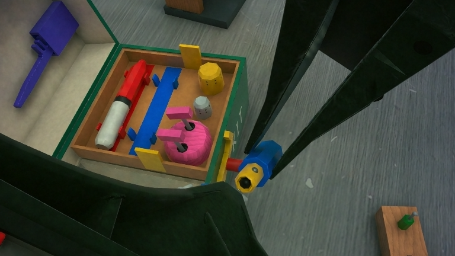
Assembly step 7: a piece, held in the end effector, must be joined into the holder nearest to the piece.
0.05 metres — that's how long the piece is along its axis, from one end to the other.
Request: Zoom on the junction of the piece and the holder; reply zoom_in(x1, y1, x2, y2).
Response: zoom_in(200, 156, 300, 256)
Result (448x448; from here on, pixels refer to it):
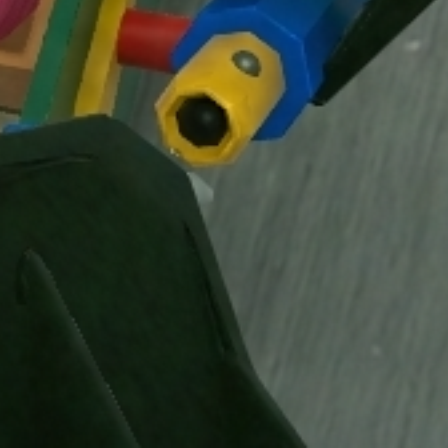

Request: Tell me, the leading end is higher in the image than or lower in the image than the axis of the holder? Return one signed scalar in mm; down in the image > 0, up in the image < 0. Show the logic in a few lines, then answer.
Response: Leading end at x=207, y=195, holder at x=198, y=125
Gap along the axis ≈ 5.4 mm
Pushed straight in, it lands at x=220, y=176
Its miss has a component of 47.4 px down in the image
Scale that way ≈ 8.25 px/mm
Offset = 47.4 / 8.25 = 5.7 mm
Answer: 5.7

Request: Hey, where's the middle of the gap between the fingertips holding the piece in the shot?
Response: x=25, y=147

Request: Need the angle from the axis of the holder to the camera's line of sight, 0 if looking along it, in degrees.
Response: 27

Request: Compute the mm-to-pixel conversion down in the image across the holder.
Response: 8.3

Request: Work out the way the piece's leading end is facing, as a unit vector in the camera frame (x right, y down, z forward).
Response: [0.57, 0.23, 0.79]

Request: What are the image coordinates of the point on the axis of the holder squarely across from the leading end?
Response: x=184, y=143

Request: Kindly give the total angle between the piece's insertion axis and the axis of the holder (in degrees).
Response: 31
